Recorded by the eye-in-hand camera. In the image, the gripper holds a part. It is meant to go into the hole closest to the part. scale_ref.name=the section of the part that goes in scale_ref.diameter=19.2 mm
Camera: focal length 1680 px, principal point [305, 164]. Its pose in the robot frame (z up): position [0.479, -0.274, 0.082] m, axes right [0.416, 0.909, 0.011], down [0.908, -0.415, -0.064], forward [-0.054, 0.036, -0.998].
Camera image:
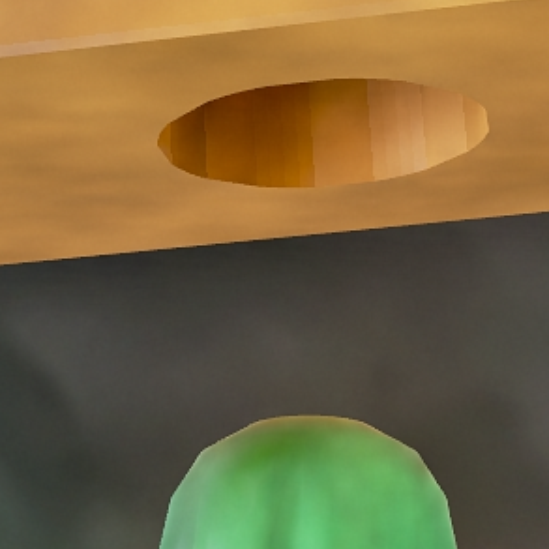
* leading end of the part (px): [309, 424]
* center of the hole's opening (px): [324, 138]
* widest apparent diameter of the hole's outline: 332 px
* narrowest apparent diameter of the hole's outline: 106 px
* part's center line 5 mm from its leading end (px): [309, 500]
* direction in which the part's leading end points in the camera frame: [0.00, -0.93, 0.37]
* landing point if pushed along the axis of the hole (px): [290, 123]
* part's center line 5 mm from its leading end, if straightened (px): [314, 500]
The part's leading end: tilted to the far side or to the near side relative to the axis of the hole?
far side
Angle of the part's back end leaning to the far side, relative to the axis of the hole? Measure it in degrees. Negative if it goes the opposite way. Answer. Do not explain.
-4
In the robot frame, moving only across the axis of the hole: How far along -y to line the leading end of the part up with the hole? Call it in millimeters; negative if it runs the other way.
-2
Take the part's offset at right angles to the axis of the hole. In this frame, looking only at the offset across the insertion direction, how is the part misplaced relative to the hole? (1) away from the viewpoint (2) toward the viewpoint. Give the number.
2
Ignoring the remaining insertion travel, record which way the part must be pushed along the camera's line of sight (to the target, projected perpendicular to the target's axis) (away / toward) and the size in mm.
Away, 4 mm
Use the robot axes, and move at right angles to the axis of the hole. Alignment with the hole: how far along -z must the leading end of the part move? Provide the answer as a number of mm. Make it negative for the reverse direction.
4
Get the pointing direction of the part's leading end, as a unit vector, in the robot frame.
[-0.86, 0.40, -0.31]
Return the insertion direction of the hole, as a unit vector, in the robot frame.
[-0.90, 0.35, -0.24]
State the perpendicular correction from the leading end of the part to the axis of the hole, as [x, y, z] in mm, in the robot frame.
[1.7, 1.9, -3.6]
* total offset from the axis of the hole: 4 mm
